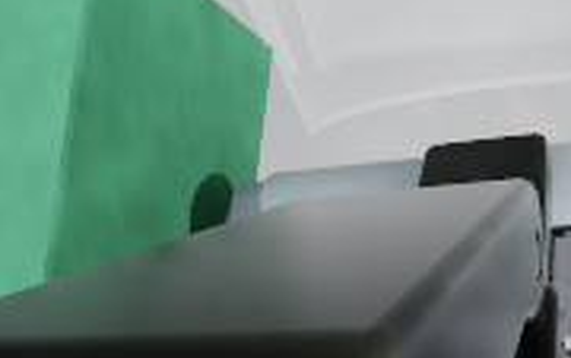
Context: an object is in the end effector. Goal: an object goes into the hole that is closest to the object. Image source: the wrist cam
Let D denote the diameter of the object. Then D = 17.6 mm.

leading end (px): (227, 219)
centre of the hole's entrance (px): (214, 219)
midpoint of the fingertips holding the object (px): (496, 197)
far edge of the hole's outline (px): (237, 221)
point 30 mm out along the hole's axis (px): (344, 232)
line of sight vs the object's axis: 59 degrees
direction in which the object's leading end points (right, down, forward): [-0.95, 0.07, 0.29]
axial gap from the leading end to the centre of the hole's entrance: 4 mm
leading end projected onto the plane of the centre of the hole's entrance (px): (209, 217)
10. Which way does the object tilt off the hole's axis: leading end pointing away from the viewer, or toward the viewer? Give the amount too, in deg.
3 degrees away
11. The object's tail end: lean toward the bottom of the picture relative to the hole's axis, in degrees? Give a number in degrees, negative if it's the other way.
-9
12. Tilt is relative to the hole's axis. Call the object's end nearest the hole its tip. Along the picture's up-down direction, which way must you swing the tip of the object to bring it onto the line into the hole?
Upward
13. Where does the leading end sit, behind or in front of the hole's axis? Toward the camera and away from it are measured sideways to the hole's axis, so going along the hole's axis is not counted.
in front
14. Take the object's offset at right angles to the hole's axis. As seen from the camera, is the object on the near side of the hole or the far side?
near
